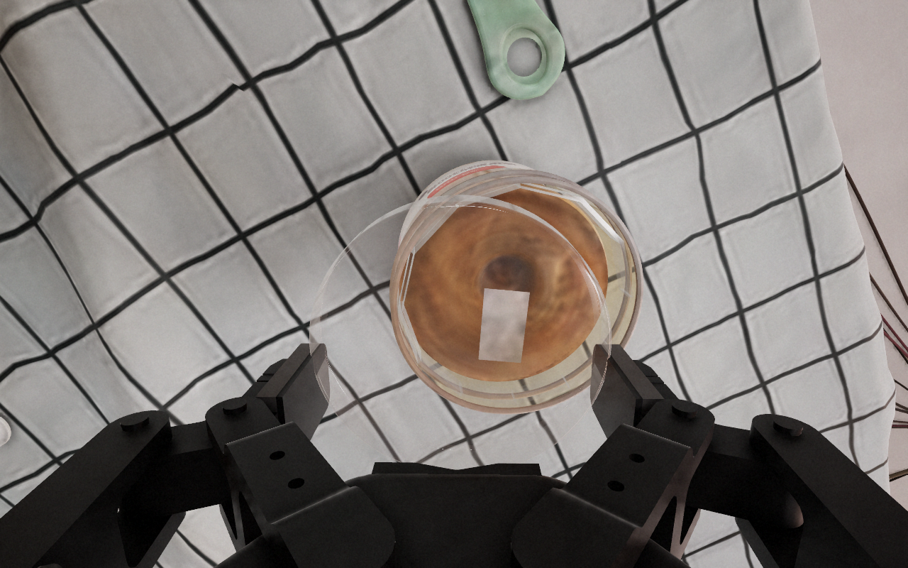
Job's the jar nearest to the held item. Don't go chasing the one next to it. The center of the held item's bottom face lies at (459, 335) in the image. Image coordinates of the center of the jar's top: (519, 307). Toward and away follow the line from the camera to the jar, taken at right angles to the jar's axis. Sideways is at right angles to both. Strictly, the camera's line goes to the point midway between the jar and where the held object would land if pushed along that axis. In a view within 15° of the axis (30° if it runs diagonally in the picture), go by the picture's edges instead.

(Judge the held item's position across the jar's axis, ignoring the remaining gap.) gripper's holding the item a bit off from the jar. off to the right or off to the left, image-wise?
to the left
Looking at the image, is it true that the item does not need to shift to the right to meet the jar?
No
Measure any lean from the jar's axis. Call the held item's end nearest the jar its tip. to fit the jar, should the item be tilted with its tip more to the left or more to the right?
left
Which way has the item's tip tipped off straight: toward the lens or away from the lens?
Away from the lens, by 3°.
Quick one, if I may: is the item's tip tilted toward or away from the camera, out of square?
Away
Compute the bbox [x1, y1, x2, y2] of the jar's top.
[390, 177, 644, 415]
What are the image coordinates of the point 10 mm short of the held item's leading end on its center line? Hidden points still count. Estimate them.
(459, 350)
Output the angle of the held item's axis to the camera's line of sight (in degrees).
26
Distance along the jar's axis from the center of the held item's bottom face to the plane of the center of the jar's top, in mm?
9.1 mm
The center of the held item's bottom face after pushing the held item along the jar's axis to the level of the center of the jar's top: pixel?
(456, 322)
